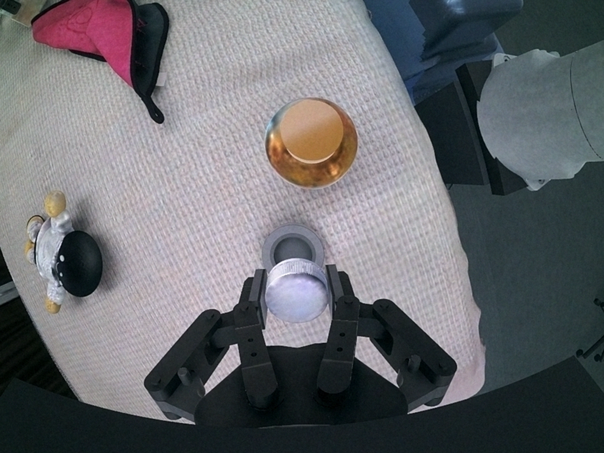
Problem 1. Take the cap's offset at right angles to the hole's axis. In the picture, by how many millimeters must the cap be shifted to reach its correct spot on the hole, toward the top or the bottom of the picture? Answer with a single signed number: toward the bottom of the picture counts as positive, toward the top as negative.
+12.6 mm
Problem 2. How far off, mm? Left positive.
-6.2 mm
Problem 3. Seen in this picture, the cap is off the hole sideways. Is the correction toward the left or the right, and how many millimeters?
Toward the left, 6.2 mm
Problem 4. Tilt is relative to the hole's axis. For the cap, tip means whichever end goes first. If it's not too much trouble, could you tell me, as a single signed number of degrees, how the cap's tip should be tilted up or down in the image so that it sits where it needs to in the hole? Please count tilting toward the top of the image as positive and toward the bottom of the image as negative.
-13°
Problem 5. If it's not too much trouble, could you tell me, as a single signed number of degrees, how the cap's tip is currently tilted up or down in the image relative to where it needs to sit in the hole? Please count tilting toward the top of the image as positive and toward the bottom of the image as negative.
+13°
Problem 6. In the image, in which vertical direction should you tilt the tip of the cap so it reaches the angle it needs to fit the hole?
Down
